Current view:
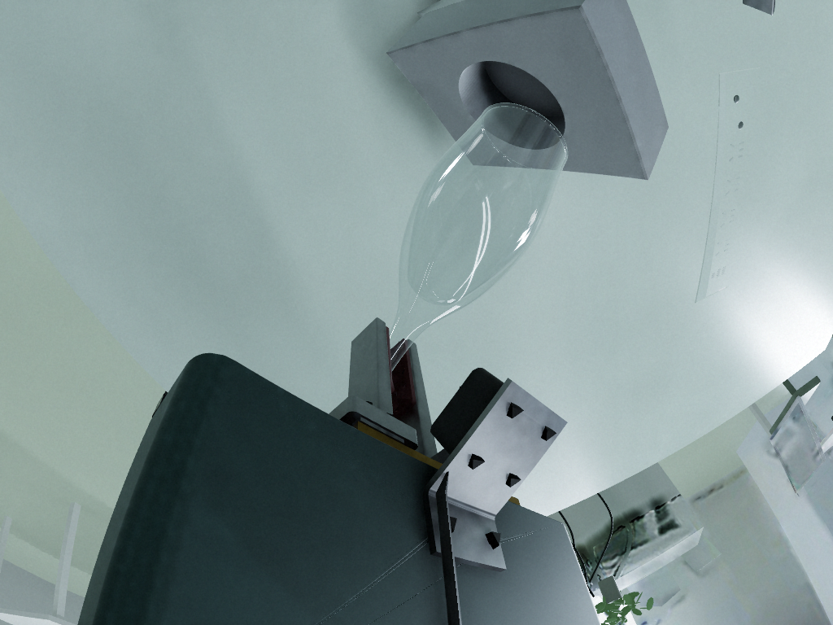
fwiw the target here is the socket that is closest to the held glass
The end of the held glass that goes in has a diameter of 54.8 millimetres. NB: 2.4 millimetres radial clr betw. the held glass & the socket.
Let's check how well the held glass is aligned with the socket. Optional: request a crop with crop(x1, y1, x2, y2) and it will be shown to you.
crop(260, 0, 710, 450)
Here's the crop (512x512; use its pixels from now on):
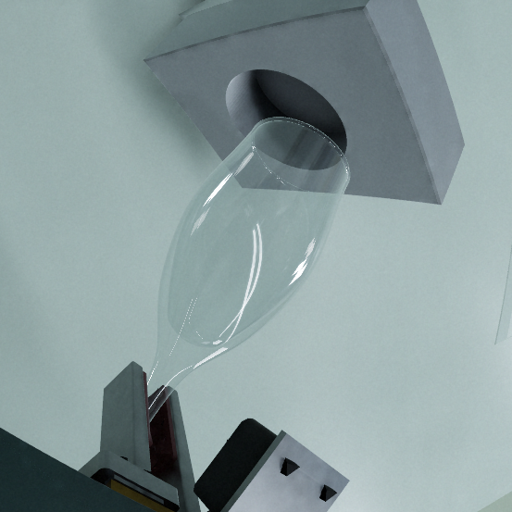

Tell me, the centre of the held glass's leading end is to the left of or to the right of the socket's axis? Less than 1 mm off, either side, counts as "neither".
right

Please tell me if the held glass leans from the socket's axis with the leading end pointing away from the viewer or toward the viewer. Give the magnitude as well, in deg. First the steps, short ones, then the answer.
Leading end at (300, 157)
50 mm back along its center line: (247, 240)
If it were straight, that would be at (247, 240)
The difference has a component of 0.4 px toward the viewer
At about 1.01 px/mm, that's 0.4 / 1.01 = 0.4 mm
Its tail end leans asin(0.4 / 50) = 0° that way
=> 0°

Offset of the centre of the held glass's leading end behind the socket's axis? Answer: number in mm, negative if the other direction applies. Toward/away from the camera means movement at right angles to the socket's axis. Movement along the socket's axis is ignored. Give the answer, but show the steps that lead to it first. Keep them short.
Leading end at (300, 157), socket at (284, 122)
Gap along the axis ≈ 6.4 mm
Pushed straight in, it lands at (306, 148)
Its miss has a component of 9.4 px away from the viewer
Scale that way ≈ 1.32 px/mm
Offset = 9.4 / 1.32 = 7.1 mm
=> +7.1

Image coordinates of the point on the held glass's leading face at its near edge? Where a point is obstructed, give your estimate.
(320, 129)

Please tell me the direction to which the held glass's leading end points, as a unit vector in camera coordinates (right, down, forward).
[0.52, -0.84, 0.16]

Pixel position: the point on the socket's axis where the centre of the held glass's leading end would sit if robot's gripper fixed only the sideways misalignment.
(278, 131)
